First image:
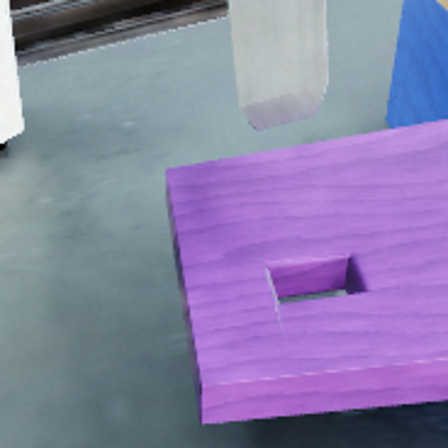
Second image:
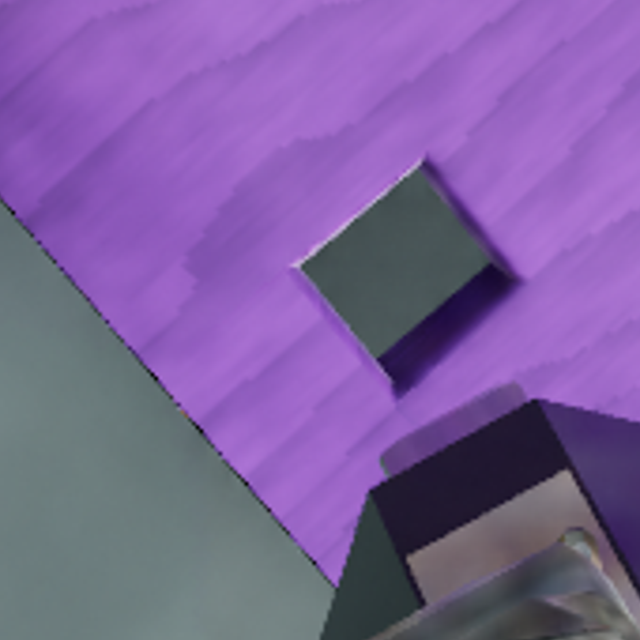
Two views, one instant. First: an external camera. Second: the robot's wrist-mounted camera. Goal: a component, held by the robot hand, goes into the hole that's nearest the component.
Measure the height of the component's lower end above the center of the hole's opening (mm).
24

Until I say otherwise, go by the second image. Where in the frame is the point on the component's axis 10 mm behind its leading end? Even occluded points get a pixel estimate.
(502,519)

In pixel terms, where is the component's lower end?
(469,456)

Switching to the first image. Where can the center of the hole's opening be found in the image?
(315,276)

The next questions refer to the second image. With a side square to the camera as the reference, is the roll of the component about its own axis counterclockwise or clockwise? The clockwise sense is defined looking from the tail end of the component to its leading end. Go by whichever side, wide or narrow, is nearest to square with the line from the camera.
counterclockwise

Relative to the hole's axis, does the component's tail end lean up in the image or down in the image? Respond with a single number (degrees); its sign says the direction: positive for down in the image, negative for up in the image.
+4

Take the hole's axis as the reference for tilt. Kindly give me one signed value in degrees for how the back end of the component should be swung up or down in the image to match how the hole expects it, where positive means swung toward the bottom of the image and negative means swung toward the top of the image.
-4°

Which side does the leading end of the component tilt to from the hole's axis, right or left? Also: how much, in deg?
7 degrees right

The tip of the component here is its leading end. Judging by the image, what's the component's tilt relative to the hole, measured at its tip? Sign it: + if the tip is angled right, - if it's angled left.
7°

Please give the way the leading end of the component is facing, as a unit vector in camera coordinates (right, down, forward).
[-0.25, -0.46, 0.85]

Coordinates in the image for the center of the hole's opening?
(411,276)

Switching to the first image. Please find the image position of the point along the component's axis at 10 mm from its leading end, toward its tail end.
(278,27)

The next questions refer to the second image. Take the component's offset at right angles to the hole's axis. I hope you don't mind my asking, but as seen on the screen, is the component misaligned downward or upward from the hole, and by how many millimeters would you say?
Downward, 5 mm

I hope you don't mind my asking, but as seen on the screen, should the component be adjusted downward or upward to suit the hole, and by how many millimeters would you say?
Upward, 5 mm

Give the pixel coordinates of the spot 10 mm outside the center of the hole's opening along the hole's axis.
(457,316)

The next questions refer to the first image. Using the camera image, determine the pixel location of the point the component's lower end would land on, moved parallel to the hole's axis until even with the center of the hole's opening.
(272,287)

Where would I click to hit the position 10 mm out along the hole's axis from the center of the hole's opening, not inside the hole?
(323,208)

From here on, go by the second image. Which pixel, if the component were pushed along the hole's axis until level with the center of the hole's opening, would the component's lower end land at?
(358,349)

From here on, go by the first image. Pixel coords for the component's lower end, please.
(285,113)

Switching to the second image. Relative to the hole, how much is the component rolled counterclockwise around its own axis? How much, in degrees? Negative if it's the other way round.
-8

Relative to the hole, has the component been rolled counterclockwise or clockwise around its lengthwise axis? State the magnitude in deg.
8 degrees clockwise

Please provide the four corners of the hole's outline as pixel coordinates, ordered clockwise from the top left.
(296,269), (428,159), (523,284), (395,391)

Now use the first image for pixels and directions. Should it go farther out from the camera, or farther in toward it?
Farther out from the camera, 3 mm.
